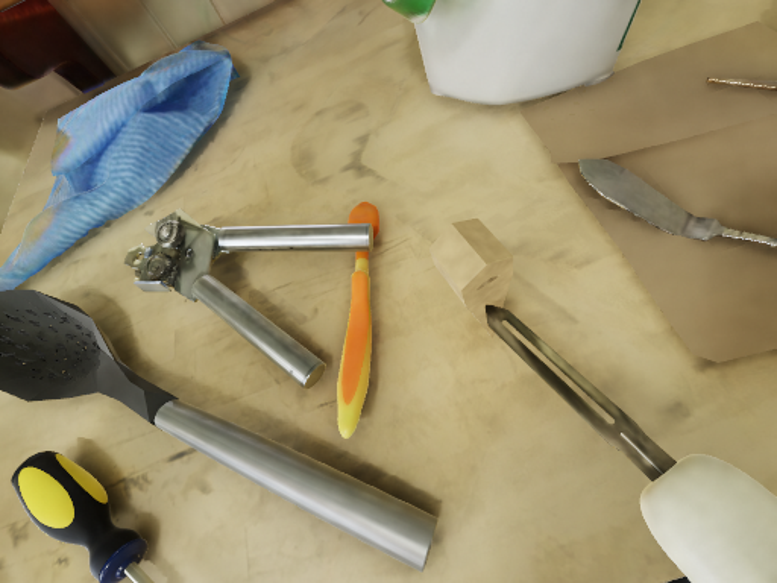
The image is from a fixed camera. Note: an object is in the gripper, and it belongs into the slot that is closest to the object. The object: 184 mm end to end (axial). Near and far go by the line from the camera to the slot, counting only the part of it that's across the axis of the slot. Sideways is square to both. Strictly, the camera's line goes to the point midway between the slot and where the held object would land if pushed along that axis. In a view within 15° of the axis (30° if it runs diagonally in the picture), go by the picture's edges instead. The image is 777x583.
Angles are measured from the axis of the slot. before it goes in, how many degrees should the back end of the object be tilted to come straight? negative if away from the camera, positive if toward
-6°
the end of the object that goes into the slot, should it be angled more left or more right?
right
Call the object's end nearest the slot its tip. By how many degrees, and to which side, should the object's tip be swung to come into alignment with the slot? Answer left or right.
7 degrees, right
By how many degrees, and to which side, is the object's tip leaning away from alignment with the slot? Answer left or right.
7 degrees, left
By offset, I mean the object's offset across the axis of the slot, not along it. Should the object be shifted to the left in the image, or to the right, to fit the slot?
It should be shifted to the right.
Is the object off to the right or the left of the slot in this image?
The left
